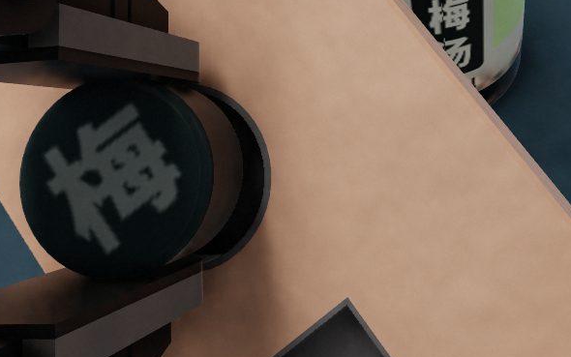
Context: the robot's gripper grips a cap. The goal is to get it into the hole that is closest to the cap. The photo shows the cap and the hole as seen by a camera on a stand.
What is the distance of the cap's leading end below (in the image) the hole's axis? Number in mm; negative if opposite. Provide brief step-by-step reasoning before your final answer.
Leading end at (157, 171), hole at (182, 177)
Gap along the axis ≈ 5.4 mm
Pushed straight in, it lands at (174, 168)
Its miss has a component of 10.6 px toward the top of the picture
Scale that way ≈ 5.73 px/mm
Offset = 10.6 / 5.73 = 1.8 mm
Answer: -1.8
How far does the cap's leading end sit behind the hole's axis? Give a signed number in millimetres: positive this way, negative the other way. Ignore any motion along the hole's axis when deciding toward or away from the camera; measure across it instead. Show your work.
Leading end at (157, 171), hole at (182, 177)
Gap along the axis ≈ 5.4 mm
Pushed straight in, it lands at (174, 168)
Its miss has a component of 7.0 px away from the viewer
Scale that way ≈ 5.25 px/mm
Offset = 7.0 / 5.25 = 1.3 mm
Answer: 1.3
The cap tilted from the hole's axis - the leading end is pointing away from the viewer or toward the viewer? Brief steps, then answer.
If it were straight, the cap would be seen about 31° from end-on
It's seen about 25° from end-on
Its back end leans 31 - 25 = 6° toward the viewer, so its leading end points away from the viewer
Answer: Away
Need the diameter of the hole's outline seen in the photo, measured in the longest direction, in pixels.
175 px
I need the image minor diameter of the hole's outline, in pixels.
158 px
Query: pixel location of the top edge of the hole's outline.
(170, 92)
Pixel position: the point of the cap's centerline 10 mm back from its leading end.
(127, 174)
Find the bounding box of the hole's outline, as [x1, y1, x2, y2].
[104, 91, 264, 266]
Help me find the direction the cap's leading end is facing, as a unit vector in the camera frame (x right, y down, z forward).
[0.08, 0.12, 0.99]
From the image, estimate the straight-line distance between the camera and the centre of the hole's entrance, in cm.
12.6 cm
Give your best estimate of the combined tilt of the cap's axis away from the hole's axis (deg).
6°
